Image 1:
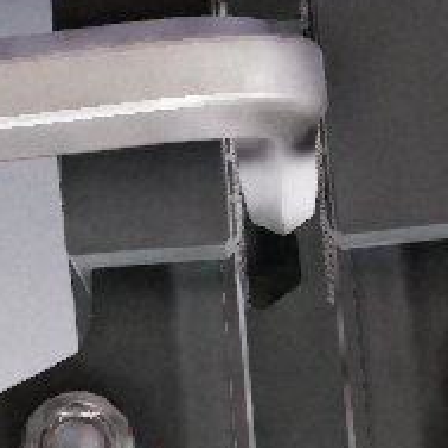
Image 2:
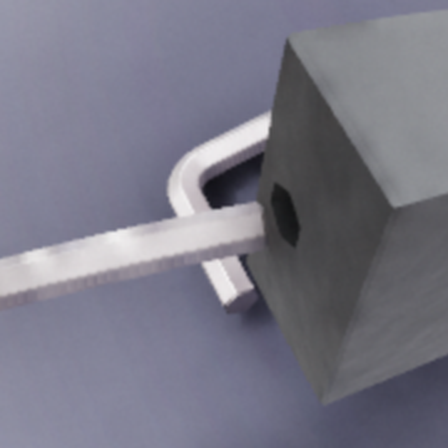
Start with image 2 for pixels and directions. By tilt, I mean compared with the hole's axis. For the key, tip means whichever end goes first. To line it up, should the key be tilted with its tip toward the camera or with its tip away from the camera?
Tilt it 11° with its tip away from the camera.

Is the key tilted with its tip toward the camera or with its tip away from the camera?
It's tilted 11° with its tip toward the camera.

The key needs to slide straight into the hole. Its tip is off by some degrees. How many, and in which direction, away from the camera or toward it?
11 degrees, toward the camera.

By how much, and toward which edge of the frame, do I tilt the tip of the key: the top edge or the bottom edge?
6° toward the top edge

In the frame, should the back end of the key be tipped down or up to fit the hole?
down

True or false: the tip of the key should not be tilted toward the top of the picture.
False

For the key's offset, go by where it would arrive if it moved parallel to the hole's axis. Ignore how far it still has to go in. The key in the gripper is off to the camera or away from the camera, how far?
Away from the camera, 5.1 mm.

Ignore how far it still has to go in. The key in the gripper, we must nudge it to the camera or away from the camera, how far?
To the camera, 5.1 mm.

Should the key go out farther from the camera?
No
